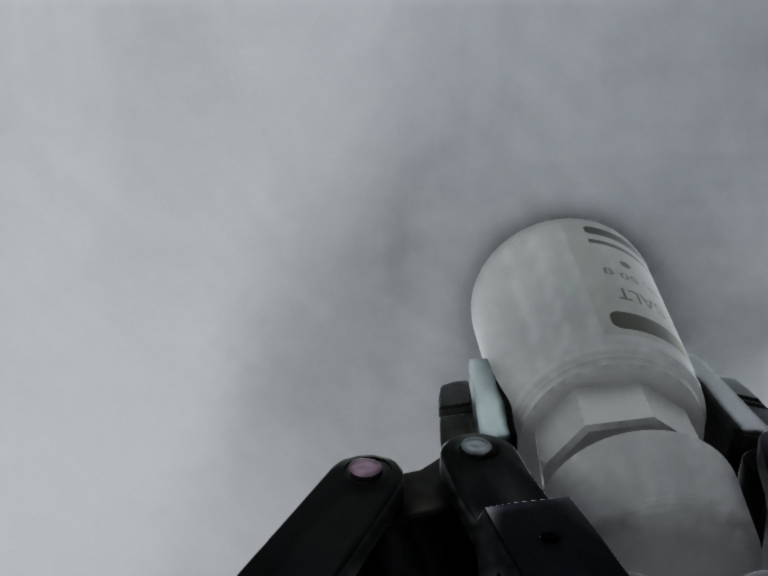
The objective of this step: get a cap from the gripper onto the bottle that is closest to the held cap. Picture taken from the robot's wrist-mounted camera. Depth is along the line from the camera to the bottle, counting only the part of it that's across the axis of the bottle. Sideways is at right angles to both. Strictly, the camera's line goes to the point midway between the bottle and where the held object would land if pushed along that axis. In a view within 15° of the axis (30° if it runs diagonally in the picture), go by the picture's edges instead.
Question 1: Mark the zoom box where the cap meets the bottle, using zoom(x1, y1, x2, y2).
zoom(428, 236, 768, 576)
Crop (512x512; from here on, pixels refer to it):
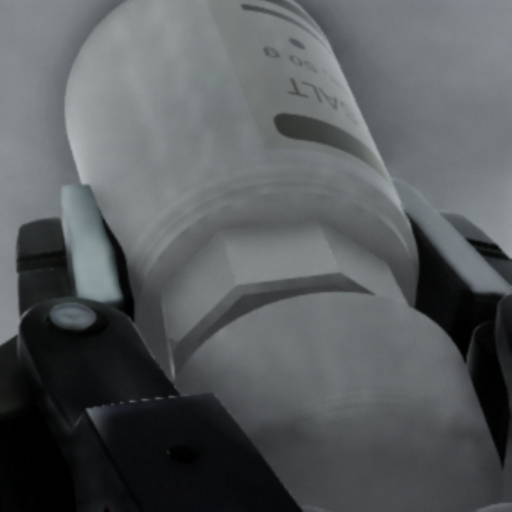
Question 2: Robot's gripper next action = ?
Shift the cap 2.4 mm toward the camera. Then slide it straight on.
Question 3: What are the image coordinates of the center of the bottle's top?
(295,372)
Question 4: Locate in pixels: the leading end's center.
(313,418)
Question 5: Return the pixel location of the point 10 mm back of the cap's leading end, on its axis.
(340,489)
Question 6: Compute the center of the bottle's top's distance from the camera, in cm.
13.5 cm
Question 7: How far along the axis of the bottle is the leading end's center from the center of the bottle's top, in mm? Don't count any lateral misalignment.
4.9 mm
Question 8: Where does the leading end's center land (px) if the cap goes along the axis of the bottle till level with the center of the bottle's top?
(303,387)
